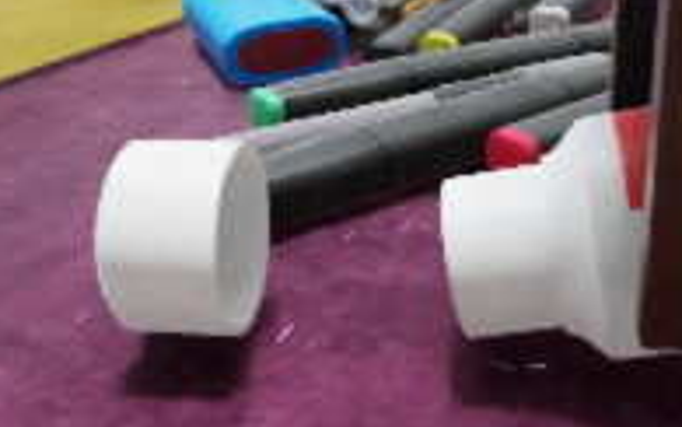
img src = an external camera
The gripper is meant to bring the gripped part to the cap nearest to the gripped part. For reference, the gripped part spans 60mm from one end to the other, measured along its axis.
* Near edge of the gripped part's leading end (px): (446, 259)
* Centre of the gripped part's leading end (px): (458, 258)
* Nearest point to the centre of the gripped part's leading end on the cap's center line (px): (459, 248)
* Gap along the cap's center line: 33.9 mm
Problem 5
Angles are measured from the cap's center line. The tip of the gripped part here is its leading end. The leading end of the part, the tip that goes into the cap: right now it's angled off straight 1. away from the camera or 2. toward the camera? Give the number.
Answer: 1
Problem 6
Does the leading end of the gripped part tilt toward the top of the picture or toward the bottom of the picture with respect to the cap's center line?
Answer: Down
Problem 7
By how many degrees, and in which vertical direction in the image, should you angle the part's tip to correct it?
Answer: 10.5° up
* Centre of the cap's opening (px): (244, 239)
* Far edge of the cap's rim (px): (267, 240)
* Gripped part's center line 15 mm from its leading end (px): (555, 244)
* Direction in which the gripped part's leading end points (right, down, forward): [-0.97, 0.14, 0.21]
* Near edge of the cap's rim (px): (217, 237)
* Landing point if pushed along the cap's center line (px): (245, 249)
